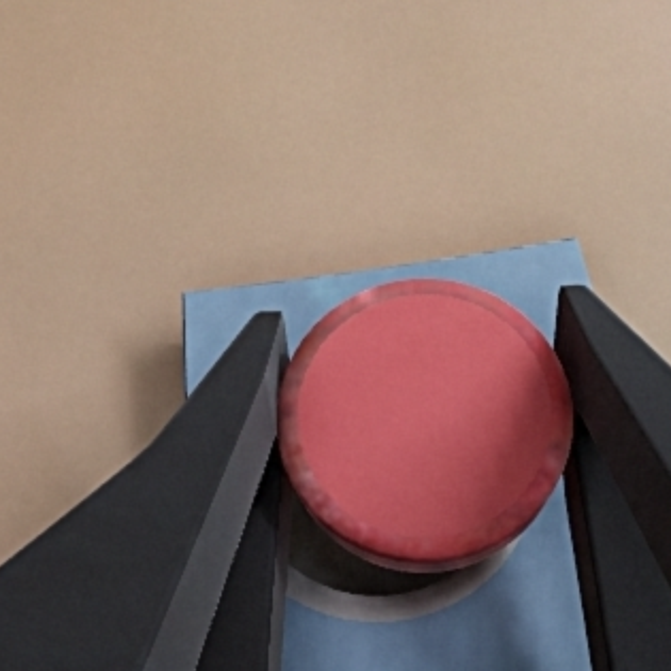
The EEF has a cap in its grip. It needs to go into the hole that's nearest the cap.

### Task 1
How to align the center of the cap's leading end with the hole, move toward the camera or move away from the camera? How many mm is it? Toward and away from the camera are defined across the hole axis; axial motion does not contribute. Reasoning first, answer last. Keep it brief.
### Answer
Leading end at (424, 441), hole at (378, 473)
Gap along the axis ≈ 12.1 mm
Pushed straight in, it lands at (426, 475)
Its miss has a component of 7.3 px toward the camera
Scale that way ≈ 7.0 px/mm
Offset = 7.3 / 7.0 = 1.0 mm
Answer: 1.0 mm away
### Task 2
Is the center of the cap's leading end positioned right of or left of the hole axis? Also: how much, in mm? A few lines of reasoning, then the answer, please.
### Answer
Leading end at (424, 441), hole at (378, 473)
Gap along the axis ≈ 12.1 mm
Pushed straight in, it lands at (426, 475)
Its miss has a component of 47.7 px right
Scale that way ≈ 7.7 px/mm
Offset = 47.7 / 7.7 = 6.2 mm
Answer: 6.2 mm right
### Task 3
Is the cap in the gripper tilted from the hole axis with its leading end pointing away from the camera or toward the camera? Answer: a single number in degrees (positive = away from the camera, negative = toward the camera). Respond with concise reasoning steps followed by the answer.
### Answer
If it were straight, the cap would be seen about 22° from end-on
It's seen about 10° from end-on
Its tail end leans 22 - 10 = 12° toward the camera, so its leading end points away from the camera
Answer: 12
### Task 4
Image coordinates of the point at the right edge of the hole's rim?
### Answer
(506, 457)
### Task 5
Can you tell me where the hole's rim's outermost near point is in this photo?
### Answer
(392, 595)
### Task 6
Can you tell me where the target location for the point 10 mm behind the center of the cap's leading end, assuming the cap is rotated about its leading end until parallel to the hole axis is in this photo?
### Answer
(422, 408)
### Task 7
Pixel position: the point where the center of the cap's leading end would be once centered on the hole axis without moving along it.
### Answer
(371, 439)
